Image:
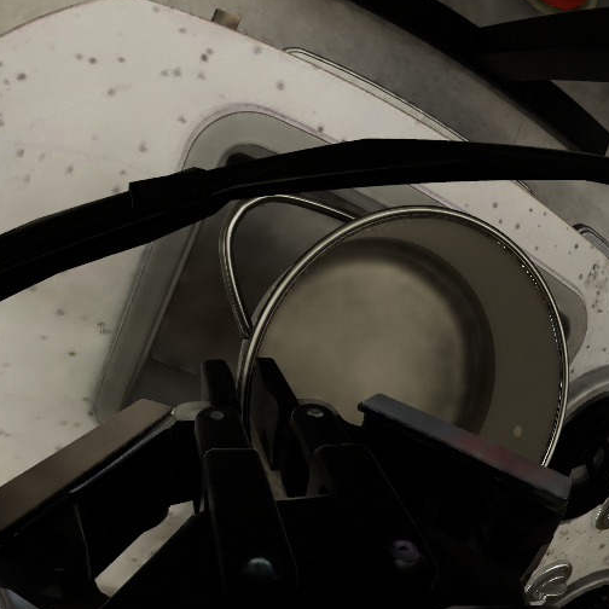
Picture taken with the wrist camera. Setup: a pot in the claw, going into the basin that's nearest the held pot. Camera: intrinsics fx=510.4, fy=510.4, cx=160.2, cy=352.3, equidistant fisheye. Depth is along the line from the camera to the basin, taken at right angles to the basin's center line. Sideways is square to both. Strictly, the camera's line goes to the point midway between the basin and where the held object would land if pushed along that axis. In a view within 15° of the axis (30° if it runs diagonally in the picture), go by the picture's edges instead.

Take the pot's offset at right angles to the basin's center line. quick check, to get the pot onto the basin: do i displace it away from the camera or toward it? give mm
away from the camera, 24.5 mm
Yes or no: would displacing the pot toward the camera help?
No
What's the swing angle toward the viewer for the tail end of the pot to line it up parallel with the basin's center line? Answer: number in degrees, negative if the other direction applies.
-15
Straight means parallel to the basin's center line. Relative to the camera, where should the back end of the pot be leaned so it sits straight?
Away from the camera
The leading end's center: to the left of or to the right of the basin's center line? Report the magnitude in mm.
1.0 mm left
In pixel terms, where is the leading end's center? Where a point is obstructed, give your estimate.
(366, 374)
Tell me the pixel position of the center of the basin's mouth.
(369, 374)
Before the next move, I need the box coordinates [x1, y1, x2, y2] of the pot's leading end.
[250, 255, 466, 484]
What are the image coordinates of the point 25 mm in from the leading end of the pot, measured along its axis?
(387, 385)
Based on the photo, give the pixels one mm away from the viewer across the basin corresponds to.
1.6
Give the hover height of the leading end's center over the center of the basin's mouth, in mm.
34.4
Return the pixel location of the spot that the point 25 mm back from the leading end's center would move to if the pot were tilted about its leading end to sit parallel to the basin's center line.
(384, 404)
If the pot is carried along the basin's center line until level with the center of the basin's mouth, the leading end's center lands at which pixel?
(346, 340)
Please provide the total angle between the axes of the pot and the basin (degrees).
19
